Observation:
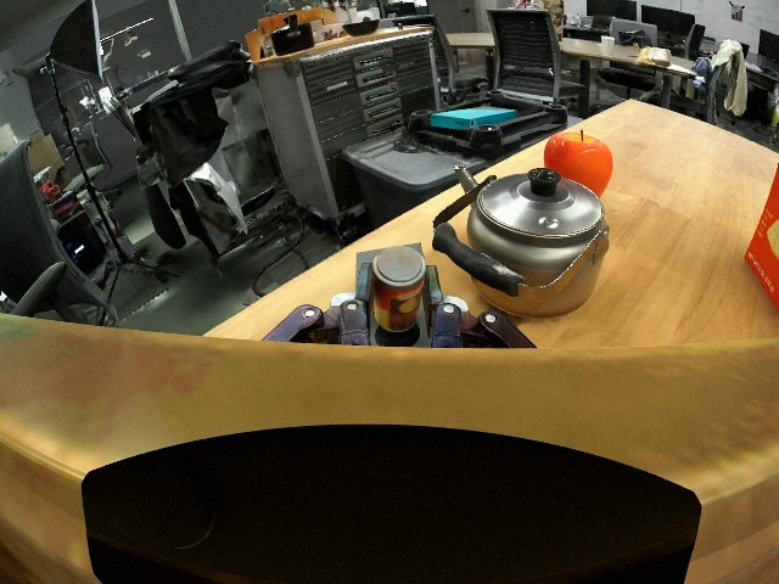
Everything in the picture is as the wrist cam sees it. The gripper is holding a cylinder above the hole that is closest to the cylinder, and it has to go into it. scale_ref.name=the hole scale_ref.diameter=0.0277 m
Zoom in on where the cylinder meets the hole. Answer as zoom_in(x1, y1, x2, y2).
zoom_in(320, 210, 510, 400)
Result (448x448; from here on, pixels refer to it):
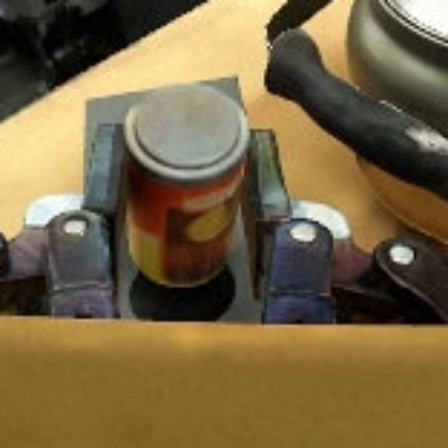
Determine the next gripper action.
Tilt the cylinder's tail end 7 degrees left and 15 degrees away from the camera, pivoting on its bottom. Shift the cylinder 2.0 mm left and 12.9 mm towards the camera. Then push it straight in.
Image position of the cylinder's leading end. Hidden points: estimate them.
[180, 244]
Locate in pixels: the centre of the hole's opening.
[182, 290]
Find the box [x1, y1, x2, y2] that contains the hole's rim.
[128, 251, 236, 333]
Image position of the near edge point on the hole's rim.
[190, 332]
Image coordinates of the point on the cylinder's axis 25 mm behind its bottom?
[183, 190]
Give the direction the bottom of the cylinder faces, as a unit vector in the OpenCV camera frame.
[-0.02, 0.56, 0.83]
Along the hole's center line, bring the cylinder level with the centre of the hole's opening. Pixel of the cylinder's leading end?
[182, 253]
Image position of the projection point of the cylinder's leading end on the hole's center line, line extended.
[180, 281]
